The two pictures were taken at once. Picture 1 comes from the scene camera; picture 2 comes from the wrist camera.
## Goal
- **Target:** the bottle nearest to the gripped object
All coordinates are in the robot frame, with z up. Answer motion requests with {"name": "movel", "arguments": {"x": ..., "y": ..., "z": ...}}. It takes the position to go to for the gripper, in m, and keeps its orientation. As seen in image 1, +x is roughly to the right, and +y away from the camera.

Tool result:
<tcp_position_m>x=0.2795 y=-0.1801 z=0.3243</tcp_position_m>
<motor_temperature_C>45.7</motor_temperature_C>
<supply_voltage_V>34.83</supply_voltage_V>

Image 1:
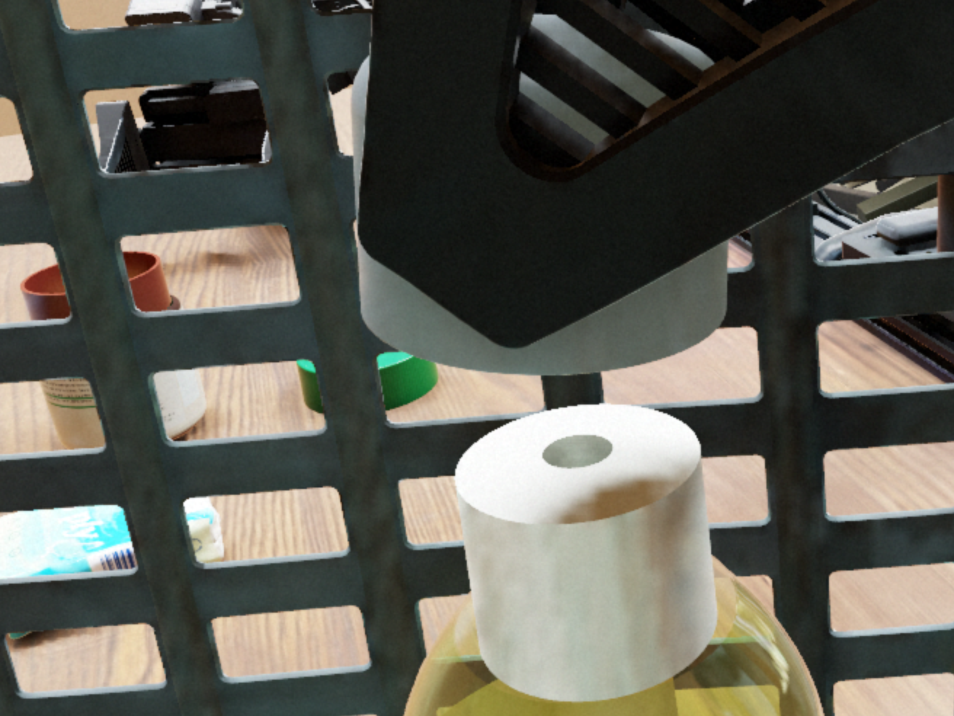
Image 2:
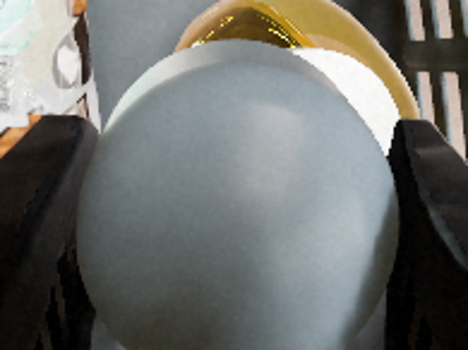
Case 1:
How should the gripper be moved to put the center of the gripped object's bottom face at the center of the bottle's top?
{"name": "movel", "arguments": {"x": 0.2790, "y": -0.1675, "z": 0.3014}}

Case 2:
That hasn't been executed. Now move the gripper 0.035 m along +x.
{"name": "movel", "arguments": {"x": 0.3145, "y": -0.1801, "z": 0.3243}}

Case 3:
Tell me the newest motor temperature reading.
45.7 C
